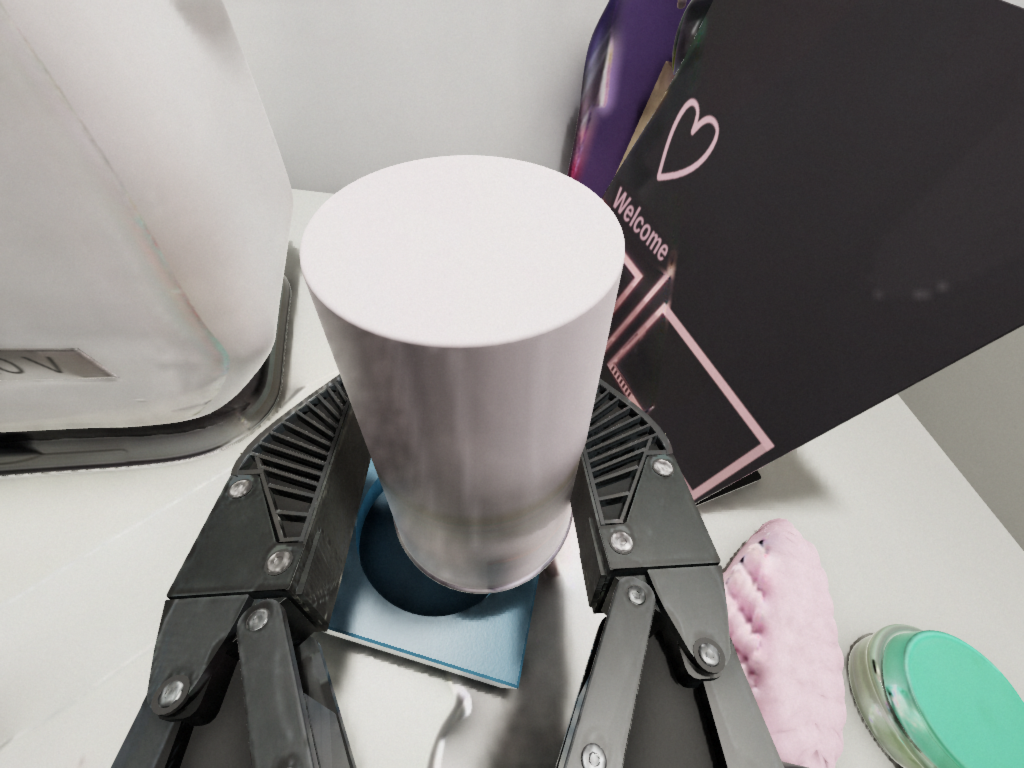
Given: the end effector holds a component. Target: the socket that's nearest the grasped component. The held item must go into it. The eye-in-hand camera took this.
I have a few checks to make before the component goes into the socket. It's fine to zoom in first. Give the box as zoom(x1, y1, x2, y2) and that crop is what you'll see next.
zoom(270, 148, 890, 768)
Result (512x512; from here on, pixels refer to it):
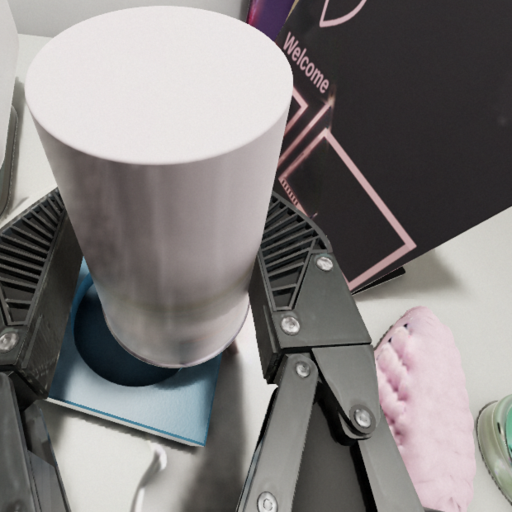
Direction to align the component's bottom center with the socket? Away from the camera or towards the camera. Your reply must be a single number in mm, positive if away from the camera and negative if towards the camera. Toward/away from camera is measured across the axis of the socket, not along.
-6.3
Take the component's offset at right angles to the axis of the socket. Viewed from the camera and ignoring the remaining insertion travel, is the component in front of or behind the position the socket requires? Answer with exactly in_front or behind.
behind
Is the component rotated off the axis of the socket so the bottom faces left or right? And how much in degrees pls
12° right
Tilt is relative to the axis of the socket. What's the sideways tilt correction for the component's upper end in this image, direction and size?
Right, 12°
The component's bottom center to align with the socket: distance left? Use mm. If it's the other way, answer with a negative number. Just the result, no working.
12.8
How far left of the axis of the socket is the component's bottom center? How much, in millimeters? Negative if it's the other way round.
-12.8
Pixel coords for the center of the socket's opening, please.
(140, 310)
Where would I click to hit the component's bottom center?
(176, 285)
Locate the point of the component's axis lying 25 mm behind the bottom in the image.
(174, 263)
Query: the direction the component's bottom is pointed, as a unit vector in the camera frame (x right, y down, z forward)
[-0.02, 0.60, 0.80]
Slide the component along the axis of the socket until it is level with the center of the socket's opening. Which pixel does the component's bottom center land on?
(165, 308)
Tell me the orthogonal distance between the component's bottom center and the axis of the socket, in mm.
14.3
